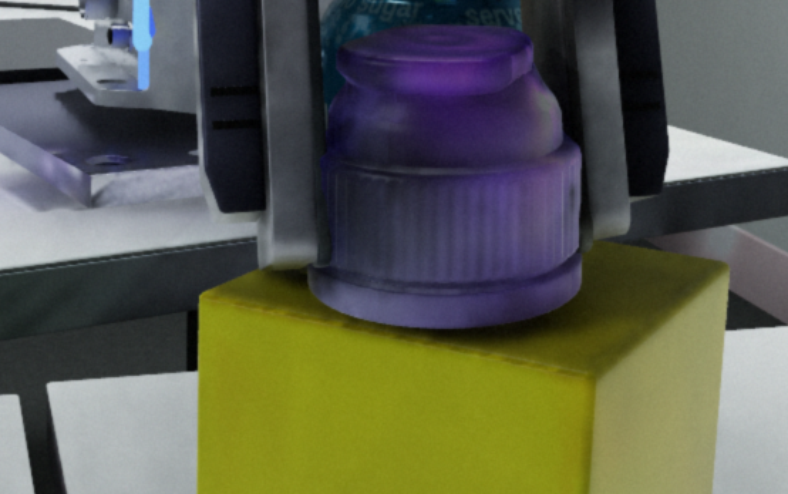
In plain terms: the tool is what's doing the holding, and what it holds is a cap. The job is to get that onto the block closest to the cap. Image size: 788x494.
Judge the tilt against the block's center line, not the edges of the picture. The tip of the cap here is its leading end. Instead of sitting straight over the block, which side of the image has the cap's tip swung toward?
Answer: Right
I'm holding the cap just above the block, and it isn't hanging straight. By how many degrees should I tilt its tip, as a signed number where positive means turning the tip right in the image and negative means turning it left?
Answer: -2°
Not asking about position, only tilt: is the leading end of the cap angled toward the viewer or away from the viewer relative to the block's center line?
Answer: away
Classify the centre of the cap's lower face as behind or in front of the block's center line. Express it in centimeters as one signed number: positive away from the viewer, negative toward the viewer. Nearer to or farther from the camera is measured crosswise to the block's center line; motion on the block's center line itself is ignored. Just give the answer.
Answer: -0.9
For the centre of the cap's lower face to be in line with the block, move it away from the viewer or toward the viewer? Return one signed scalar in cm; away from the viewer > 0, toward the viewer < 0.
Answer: +0.9
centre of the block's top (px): (480, 275)
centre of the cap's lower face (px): (444, 280)
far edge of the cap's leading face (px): (448, 238)
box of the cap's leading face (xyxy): [308, 238, 581, 330]
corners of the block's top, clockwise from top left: (194, 290), (400, 203), (733, 261), (595, 377)
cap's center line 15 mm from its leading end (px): (444, 156)
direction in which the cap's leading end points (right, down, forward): [0.00, 0.98, 0.22]
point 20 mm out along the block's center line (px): (488, 116)
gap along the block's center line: 0.2 cm
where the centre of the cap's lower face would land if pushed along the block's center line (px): (443, 296)
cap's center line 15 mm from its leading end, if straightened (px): (450, 155)
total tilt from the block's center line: 3°
